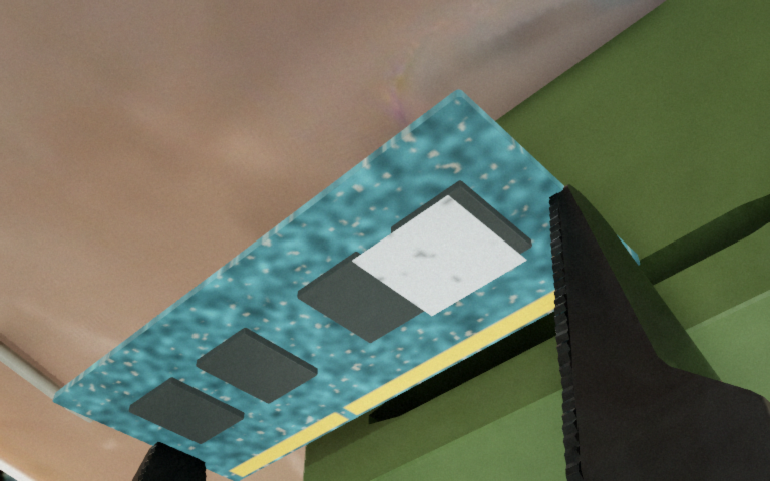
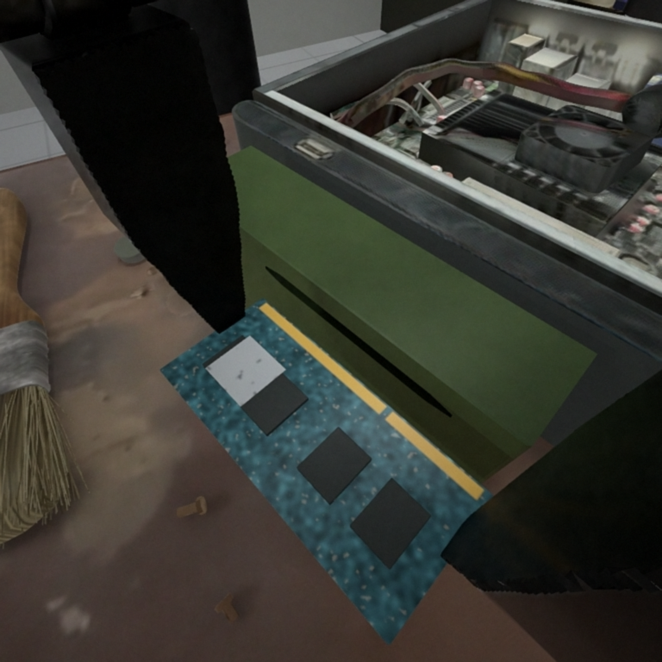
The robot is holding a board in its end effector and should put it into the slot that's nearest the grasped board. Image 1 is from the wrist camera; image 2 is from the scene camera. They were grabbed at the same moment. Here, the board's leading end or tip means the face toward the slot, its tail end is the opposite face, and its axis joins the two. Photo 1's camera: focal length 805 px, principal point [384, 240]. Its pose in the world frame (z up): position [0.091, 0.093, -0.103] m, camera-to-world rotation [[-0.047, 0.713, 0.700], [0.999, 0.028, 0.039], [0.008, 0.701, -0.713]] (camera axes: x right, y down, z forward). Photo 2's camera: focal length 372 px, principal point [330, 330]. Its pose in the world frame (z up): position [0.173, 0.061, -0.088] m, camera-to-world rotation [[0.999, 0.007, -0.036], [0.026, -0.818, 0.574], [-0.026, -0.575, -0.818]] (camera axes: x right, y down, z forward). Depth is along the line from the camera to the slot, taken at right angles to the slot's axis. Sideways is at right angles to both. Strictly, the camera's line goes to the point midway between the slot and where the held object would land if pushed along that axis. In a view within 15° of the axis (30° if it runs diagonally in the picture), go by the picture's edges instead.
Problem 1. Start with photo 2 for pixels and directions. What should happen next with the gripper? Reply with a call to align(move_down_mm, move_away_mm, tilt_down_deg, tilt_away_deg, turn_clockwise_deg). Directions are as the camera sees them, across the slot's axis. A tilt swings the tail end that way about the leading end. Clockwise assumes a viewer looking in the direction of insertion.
align(-11.3, 14.3, 0, 1, 0)

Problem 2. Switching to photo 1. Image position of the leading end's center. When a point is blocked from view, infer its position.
[406, 387]

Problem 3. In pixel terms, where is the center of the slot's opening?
[554, 321]

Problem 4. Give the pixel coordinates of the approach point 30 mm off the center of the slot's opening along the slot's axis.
[401, 199]

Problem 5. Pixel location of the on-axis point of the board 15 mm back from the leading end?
[319, 335]

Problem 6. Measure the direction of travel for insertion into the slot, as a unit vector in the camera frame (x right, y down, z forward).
[0.69, 0.51, 0.51]

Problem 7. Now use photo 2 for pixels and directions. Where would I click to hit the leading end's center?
[358, 381]

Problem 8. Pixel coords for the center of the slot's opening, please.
[345, 331]

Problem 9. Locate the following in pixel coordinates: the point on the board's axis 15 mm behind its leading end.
[309, 427]

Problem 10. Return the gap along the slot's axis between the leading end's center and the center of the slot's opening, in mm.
12.2

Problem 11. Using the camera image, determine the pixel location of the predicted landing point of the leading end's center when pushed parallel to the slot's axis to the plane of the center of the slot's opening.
[394, 348]

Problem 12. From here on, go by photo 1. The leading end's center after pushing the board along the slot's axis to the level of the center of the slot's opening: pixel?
[467, 425]
